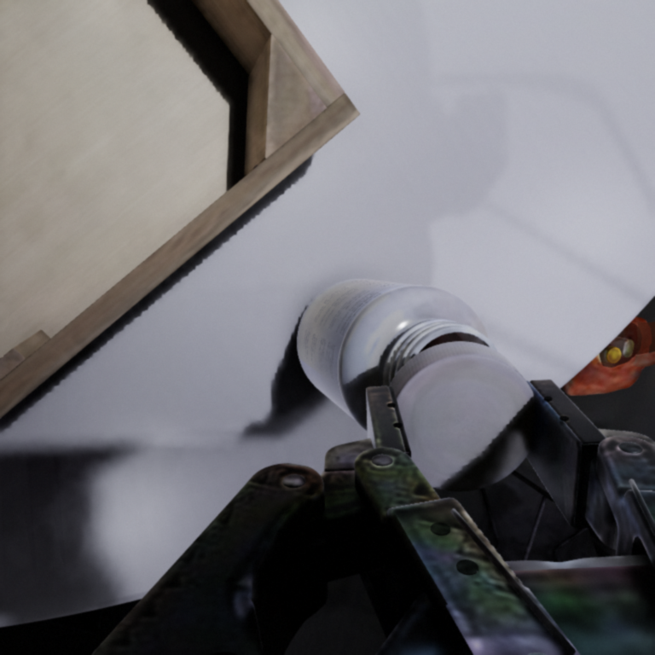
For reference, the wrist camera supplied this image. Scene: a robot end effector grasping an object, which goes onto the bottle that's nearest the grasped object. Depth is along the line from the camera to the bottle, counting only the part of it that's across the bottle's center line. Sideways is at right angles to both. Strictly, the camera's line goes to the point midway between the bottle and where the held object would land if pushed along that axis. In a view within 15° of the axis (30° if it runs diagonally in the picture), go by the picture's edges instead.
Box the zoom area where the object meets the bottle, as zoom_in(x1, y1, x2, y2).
zoom_in(260, 300, 570, 610)
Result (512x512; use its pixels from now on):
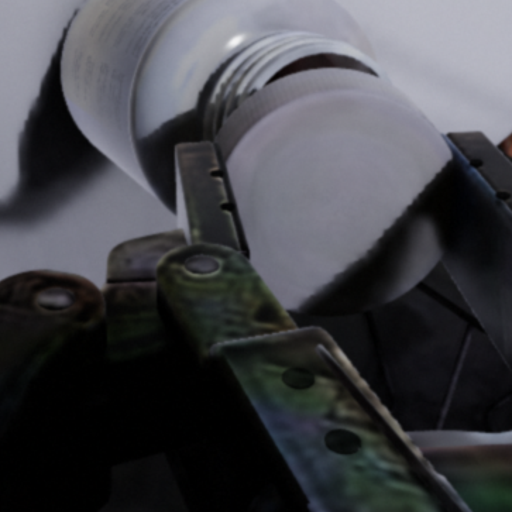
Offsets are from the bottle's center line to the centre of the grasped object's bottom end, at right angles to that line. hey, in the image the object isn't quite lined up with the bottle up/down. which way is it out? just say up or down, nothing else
down
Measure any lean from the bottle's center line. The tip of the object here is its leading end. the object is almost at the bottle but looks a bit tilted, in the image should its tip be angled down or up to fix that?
its tip should be angled down.
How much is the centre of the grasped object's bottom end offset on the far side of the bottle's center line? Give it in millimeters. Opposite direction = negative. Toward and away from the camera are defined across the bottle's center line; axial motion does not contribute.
-4.2
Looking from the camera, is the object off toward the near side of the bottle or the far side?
Near side
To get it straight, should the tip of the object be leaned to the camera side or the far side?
Lean it 9° to the camera side.
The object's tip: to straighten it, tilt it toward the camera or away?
Toward, by 9°.
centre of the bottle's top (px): (322, 137)
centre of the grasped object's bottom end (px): (322, 180)
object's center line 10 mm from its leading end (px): (336, 206)
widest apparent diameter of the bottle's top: 190 px
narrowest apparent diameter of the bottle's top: 166 px
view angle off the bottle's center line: 30°
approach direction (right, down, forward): [-0.28, -0.12, 0.95]
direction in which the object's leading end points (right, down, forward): [-0.02, -0.29, 0.96]
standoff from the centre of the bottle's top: 13.3 mm
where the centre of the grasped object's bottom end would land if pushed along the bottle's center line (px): (287, 162)
